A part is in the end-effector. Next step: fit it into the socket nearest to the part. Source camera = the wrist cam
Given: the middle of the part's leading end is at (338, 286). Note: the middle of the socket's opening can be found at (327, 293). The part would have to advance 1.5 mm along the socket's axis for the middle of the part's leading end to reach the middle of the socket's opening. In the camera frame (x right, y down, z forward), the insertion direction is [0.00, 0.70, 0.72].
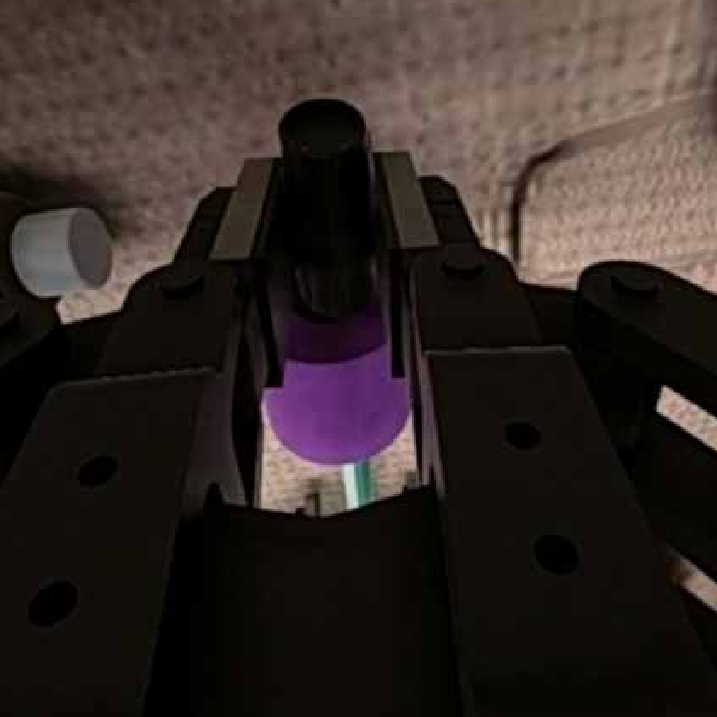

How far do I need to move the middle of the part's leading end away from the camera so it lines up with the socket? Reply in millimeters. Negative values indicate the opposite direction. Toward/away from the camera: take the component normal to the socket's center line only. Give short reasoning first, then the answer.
Leading end at (338, 286), socket at (327, 293)
Gap along the axis ≈ 1.5 mm
Pushed straight in, it lands at (338, 291)
Its miss has a component of 0.5 px away from the camera
Scale that way ≈ 3.45 px/mm
Offset = 0.5 / 3.45 = 0.1 mm
So: -0.1
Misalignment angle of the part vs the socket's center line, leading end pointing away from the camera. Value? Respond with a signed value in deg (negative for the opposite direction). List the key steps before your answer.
If it were straight, the part would be seen about 43° from end-on
It's seen about 34° from end-on
Its back end leans 43 - 34 = 9° toward the camera, so its leading end points away from the camera
So: 9
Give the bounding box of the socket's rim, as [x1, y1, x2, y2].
[288, 265, 366, 323]
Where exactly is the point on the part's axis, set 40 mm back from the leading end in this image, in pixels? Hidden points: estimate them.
(323, 143)
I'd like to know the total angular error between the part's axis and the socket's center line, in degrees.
9°
